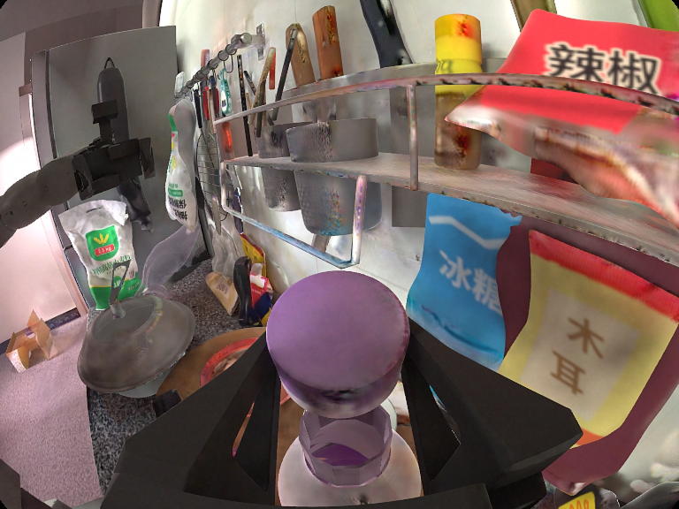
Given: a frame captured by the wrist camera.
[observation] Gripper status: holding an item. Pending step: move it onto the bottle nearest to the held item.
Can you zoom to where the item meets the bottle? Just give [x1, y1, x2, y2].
[210, 210, 470, 470]
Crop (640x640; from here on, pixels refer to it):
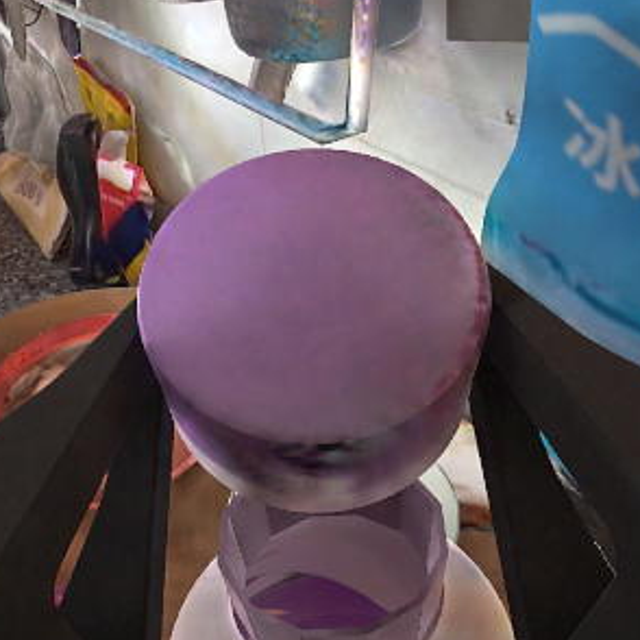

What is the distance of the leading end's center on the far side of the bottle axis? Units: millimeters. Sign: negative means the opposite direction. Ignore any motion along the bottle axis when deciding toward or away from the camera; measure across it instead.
12.1

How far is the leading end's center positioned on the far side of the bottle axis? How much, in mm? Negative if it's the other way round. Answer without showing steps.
12.1

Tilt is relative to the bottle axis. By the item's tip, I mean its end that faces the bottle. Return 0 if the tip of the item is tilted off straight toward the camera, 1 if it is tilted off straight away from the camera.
1

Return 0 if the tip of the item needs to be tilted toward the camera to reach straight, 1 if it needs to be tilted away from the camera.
0
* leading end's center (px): (317, 366)
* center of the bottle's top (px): (331, 536)
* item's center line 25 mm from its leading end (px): (312, 287)
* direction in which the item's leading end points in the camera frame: [0.02, 0.72, 0.70]
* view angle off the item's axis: 25 degrees
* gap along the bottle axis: 34.7 mm
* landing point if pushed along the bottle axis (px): (328, 483)
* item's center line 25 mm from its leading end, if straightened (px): (307, 244)
